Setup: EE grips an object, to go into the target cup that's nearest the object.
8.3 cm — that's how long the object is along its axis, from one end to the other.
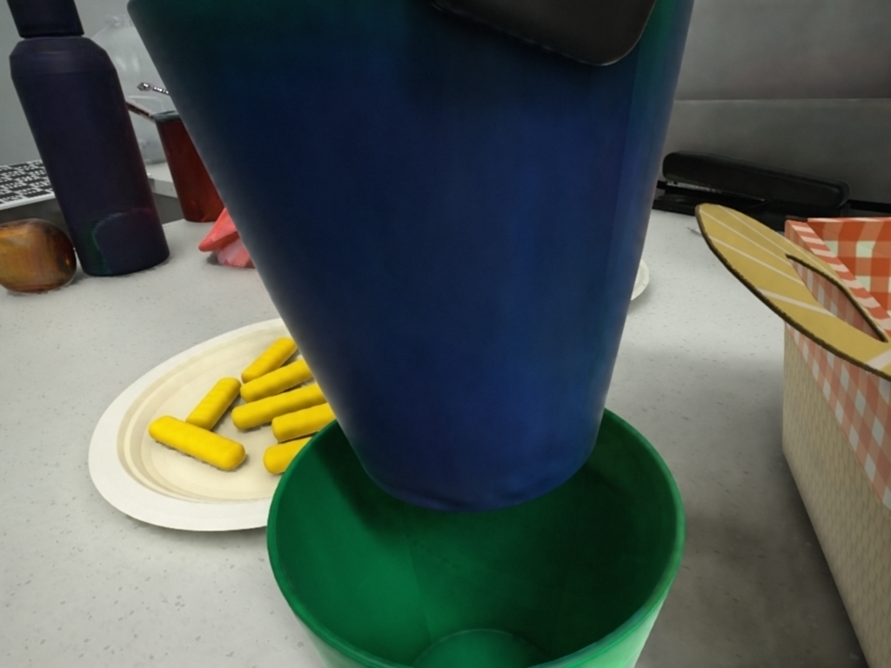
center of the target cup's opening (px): (470, 480)
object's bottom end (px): (475, 424)
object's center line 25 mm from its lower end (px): (461, 322)
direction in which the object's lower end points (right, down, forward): [0.13, 0.87, 0.47]
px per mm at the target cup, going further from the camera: 3.5
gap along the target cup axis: 3.6 mm
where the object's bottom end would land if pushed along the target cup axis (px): (476, 437)
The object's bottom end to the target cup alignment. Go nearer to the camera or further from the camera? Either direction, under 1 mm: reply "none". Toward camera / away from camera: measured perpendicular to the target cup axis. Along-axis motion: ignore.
nearer
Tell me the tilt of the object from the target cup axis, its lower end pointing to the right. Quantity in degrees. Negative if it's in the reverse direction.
+3.9
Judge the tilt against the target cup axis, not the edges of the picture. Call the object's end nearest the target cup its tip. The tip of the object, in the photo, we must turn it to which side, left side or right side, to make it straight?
left
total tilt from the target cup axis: 4.0°
